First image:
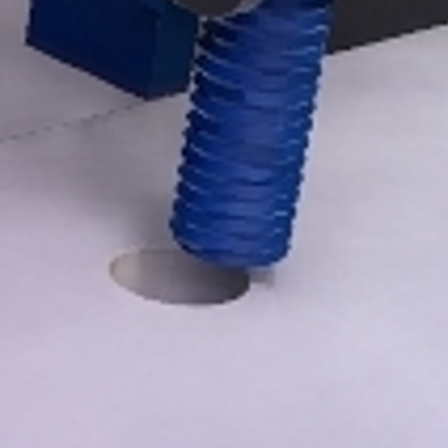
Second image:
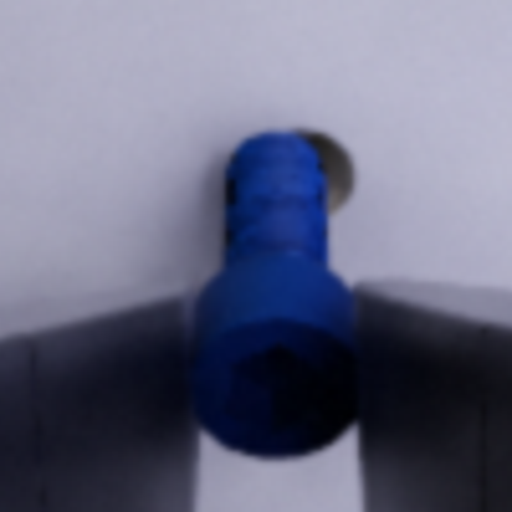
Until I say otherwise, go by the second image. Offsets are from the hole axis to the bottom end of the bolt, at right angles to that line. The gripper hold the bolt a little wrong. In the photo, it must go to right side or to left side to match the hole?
Right side
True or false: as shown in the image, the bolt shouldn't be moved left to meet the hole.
True
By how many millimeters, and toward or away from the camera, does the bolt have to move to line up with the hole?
2.1 mm away from the camera.
